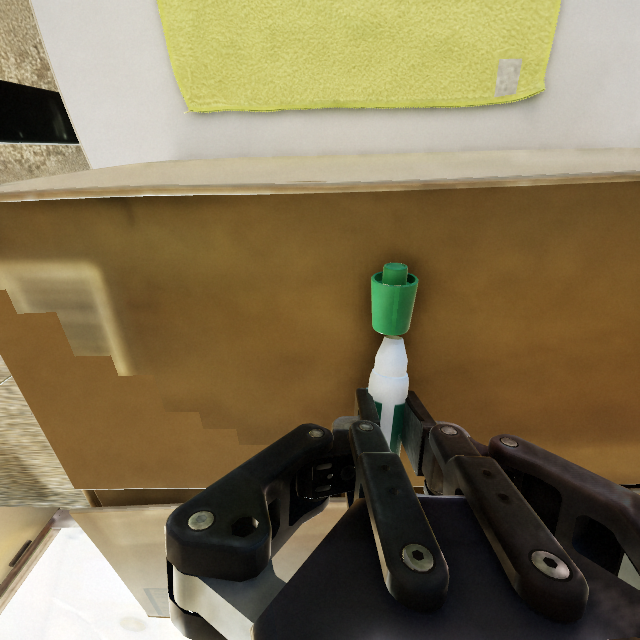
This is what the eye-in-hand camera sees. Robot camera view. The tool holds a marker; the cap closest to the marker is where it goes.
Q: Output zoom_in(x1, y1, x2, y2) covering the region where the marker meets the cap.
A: zoom_in(330, 280, 500, 450)
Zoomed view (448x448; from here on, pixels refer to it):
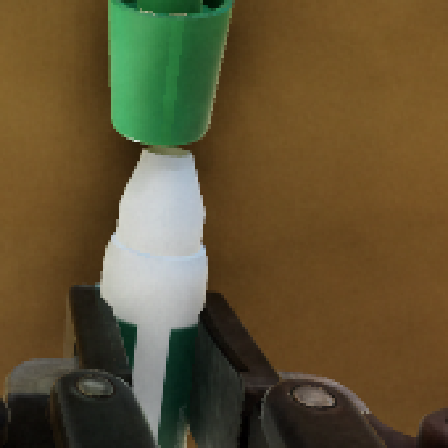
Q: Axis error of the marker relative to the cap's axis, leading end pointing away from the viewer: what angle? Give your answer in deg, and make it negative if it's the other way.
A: +17
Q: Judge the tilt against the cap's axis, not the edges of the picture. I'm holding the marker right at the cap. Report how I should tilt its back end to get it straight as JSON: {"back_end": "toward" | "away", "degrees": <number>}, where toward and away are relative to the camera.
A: {"back_end": "away", "degrees": 17}
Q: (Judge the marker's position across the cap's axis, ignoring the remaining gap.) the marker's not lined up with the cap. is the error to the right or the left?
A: to the right
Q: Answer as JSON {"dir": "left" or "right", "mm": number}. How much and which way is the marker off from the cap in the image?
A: {"dir": "right", "mm": 1.9}
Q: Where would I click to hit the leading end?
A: [168, 151]
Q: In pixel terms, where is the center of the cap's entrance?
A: [159, 123]
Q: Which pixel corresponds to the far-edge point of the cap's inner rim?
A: [161, 103]
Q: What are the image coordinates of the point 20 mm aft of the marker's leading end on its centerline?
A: [155, 262]
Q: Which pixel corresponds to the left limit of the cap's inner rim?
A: [115, 119]
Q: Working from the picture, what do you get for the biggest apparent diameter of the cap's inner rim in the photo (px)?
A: 88
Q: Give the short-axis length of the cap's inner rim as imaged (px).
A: 40
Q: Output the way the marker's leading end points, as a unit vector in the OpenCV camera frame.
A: [0.07, -0.98, -0.18]
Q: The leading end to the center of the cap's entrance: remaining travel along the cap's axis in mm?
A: 5.1 mm
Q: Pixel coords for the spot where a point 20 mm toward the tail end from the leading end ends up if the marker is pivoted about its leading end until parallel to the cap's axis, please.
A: [159, 247]
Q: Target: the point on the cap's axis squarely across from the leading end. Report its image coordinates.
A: [157, 149]
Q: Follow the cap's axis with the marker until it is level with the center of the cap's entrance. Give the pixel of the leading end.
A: [170, 125]
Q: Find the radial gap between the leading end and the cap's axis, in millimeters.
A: 2.0
